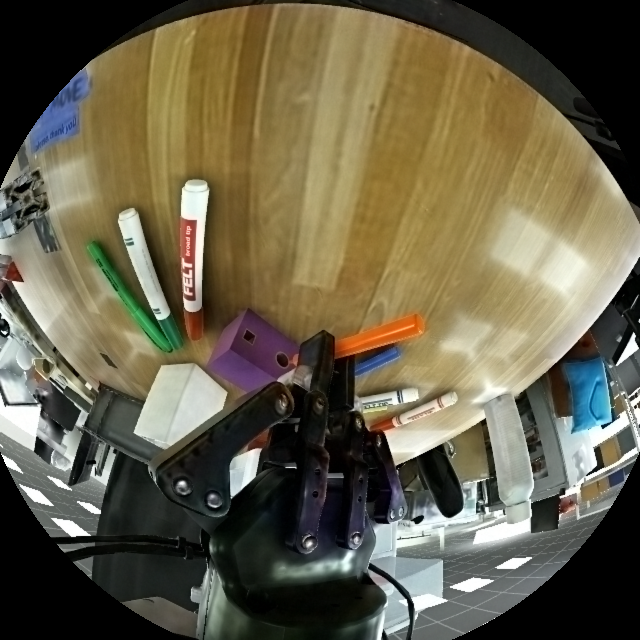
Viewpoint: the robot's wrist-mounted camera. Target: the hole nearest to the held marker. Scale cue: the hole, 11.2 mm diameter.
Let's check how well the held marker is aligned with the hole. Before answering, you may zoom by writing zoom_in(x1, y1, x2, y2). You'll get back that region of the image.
zoom_in(240, 310, 340, 410)
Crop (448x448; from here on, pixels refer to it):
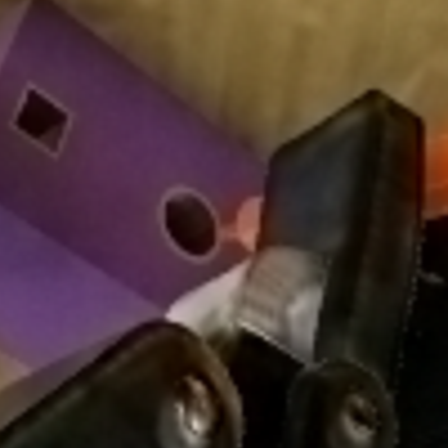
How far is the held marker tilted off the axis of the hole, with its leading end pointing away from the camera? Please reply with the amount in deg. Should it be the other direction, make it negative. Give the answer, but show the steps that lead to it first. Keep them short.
If it were straight, the held marker would be seen about 47° from end-on
It's seen about 35° from end-on
Its rear end leans 47 - 35 = 12° toward the camera, so its leading end points away from the camera
Answer: 12
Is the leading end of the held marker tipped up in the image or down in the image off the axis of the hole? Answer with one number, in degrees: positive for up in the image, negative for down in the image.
6
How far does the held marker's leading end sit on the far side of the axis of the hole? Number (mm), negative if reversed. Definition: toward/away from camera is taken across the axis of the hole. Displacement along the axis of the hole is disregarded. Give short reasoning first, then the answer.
Leading end at (223, 235), hole at (190, 223)
Gap along the axis ≈ 8.4 mm
Pushed straight in, it lands at (189, 251)
Its miss has a component of 13.7 px toward the camera
Scale that way ≈ 4.26 px/mm
Offset = 13.7 / 4.26 = 3.2 mm
Answer: -3.2
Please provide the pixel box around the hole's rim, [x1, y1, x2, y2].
[164, 192, 216, 255]
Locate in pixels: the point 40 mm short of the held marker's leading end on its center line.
(397, 186)
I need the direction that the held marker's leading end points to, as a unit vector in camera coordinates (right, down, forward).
[-0.65, 0.29, 0.70]
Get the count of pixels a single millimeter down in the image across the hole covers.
6.1
